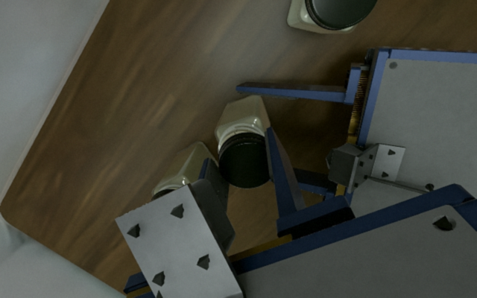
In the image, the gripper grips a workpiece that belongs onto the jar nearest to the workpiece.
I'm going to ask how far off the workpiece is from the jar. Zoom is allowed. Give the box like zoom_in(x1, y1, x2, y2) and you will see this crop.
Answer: zoom_in(210, 100, 310, 200)
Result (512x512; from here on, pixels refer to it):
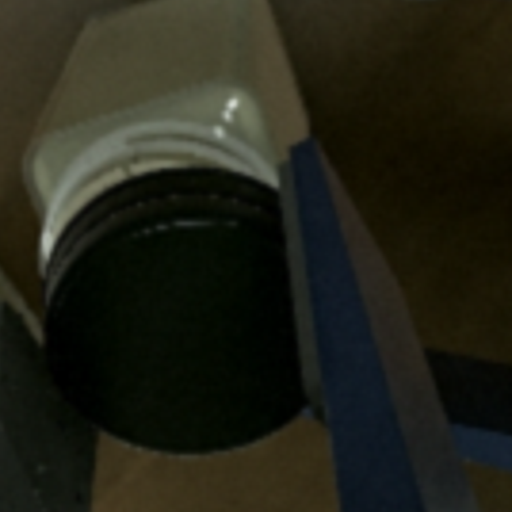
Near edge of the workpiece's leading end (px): (208, 164)
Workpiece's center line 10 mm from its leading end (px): (191, 333)
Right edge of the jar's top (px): (288, 291)
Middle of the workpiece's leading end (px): (189, 293)
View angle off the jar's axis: 25°
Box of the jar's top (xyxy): [43, 160, 287, 382]

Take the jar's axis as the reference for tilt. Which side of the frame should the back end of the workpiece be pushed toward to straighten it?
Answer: Left

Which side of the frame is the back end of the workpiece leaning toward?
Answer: Right
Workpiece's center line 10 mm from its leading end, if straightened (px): (185, 325)
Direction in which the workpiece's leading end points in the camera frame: [0.00, -0.52, 0.85]

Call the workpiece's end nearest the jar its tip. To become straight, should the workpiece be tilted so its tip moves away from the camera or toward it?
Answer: It should be tilted so its tip moves away from the camera.

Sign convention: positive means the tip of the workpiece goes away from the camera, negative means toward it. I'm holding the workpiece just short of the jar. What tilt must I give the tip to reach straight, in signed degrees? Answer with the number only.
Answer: 7
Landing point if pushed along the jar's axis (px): (191, 277)
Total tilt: 9°
